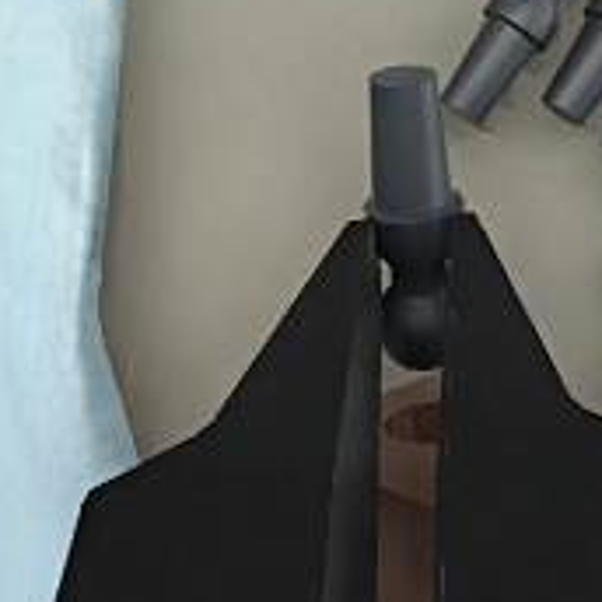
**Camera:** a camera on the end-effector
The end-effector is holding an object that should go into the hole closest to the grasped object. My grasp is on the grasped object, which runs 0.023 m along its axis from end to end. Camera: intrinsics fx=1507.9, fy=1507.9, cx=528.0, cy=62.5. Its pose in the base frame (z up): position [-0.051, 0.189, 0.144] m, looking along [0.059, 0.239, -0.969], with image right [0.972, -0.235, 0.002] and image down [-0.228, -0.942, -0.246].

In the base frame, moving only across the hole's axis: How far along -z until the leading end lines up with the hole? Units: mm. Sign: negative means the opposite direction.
0

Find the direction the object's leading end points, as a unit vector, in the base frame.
[-0.15, -0.82, -0.55]

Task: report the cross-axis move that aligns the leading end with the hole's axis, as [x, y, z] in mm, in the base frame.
[0.5, 0.1, -0.4]

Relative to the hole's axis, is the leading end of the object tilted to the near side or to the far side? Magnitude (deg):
Far side, 11°

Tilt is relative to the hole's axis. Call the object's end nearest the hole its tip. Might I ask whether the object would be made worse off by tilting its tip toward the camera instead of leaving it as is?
No

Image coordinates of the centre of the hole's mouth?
[437, 421]

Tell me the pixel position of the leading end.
[427, 365]

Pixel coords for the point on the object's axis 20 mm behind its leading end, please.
[406, 116]

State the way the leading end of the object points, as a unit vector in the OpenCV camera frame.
[0.05, 0.94, 0.33]

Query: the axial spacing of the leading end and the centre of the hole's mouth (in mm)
5 mm

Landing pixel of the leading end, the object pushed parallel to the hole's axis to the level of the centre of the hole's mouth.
[430, 424]
